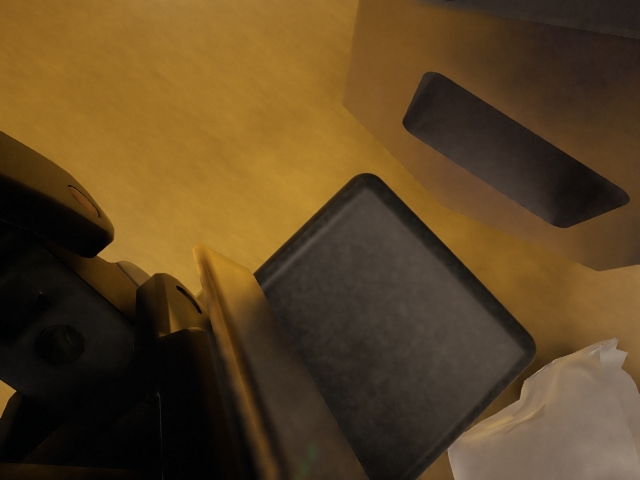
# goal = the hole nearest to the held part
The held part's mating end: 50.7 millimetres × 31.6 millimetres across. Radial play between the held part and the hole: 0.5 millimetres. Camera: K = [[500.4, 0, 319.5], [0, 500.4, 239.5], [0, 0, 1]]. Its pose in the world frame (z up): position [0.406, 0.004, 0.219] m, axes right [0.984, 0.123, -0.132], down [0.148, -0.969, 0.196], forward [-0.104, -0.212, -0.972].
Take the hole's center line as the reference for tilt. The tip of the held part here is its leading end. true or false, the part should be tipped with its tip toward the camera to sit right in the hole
false
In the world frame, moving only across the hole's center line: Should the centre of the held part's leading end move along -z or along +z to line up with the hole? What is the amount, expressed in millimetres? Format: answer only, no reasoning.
-z, 5.9 mm
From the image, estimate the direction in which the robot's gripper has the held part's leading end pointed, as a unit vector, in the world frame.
[0.60, 0.76, -0.26]
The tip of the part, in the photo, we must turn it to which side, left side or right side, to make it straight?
left
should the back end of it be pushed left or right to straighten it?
right
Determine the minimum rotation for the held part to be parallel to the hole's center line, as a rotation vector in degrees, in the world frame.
[-5, 7, 10]
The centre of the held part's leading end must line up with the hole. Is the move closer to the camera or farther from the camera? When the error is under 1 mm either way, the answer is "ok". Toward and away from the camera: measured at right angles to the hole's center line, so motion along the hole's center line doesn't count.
Farther
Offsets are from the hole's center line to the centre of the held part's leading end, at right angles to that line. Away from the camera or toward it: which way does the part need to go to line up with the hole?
away
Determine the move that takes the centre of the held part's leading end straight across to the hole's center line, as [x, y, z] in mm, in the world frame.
[0.1, -2.8, -5.9]
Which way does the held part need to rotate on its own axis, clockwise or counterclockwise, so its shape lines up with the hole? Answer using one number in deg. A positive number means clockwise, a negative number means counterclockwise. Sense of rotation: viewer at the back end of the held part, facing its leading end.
-7
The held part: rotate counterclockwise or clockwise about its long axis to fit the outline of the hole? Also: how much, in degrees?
Counterclockwise, 7°
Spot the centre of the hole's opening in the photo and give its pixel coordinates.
[501, 157]
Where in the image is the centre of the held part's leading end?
[439, 255]
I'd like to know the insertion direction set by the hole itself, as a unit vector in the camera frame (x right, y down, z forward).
[0.56, -0.81, 0.16]
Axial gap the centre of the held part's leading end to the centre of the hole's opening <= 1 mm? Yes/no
No
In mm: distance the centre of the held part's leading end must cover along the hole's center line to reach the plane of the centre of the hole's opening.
30.3 mm
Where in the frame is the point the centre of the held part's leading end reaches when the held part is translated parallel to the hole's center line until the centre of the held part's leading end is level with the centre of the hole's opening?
[509, 146]
